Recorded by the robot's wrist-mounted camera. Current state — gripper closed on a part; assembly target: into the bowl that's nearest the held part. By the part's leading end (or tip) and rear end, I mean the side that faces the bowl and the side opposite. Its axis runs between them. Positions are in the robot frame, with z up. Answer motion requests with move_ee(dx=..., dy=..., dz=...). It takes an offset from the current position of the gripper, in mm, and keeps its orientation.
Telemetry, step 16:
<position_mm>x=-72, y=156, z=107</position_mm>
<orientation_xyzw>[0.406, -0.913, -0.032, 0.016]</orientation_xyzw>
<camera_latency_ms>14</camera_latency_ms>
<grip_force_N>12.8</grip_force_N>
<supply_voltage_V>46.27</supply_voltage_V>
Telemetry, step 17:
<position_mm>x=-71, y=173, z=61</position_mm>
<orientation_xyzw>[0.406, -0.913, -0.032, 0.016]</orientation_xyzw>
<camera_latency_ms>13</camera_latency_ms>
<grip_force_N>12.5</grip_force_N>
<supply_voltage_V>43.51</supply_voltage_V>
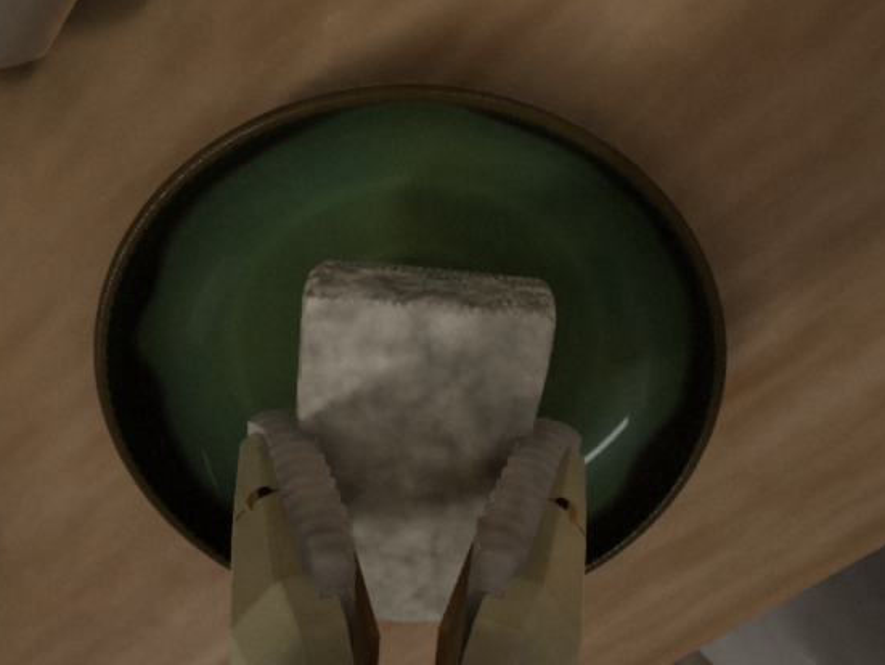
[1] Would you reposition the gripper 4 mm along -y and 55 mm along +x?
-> move_ee(dx=55, dy=-4, dz=0)
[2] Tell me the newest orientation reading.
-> [0.406, -0.913, -0.032, 0.016]
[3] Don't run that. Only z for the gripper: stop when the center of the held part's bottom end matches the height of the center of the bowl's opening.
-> move_ee(dx=0, dy=0, dz=-5)
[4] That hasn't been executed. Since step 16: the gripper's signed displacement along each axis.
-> x=1, y=17, z=-46
